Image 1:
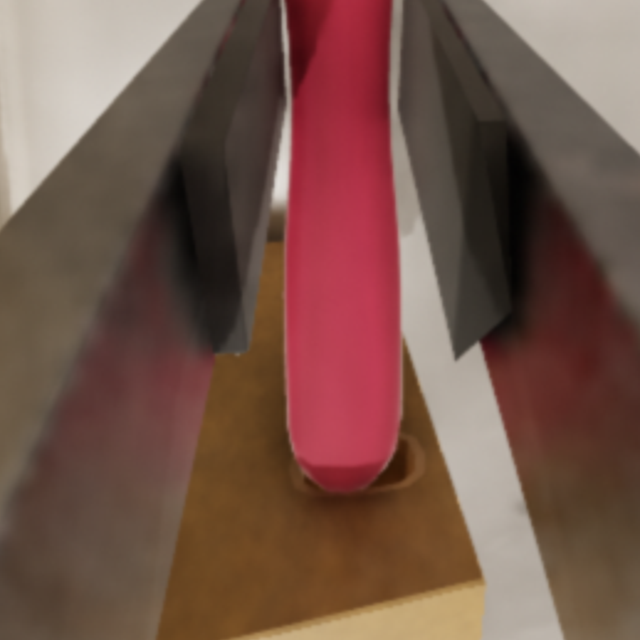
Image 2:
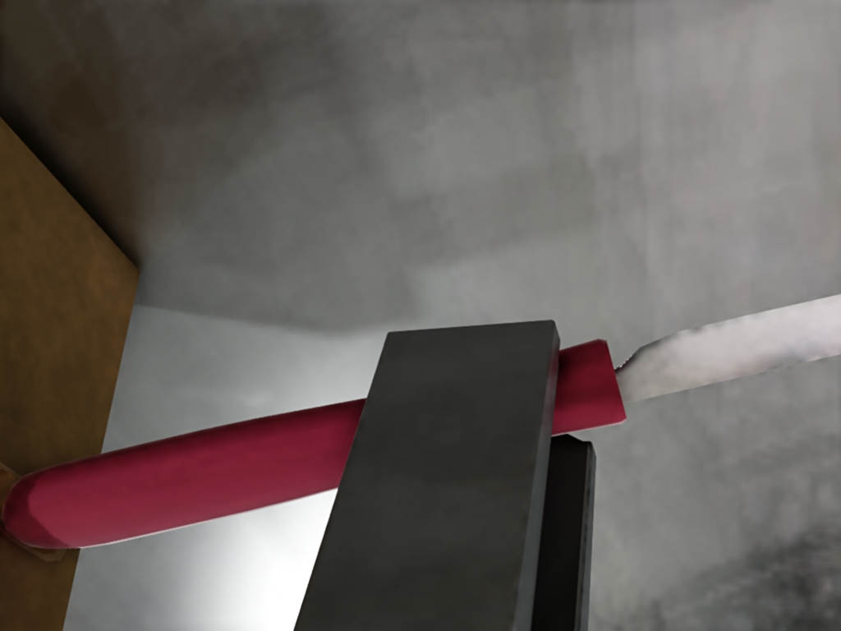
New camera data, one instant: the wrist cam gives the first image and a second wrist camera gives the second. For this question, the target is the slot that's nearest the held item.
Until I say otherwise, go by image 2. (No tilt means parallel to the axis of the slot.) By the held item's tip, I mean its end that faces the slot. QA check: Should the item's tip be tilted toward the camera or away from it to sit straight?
The tip should be tilted 3° away from the camera.

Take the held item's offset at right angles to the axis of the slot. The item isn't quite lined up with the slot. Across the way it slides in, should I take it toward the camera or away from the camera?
away

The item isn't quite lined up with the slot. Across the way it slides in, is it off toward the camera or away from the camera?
toward

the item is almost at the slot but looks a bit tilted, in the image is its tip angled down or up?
its tip is angled down.

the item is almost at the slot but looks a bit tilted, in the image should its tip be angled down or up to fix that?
its tip should be angled up.

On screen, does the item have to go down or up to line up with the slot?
Up

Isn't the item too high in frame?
No
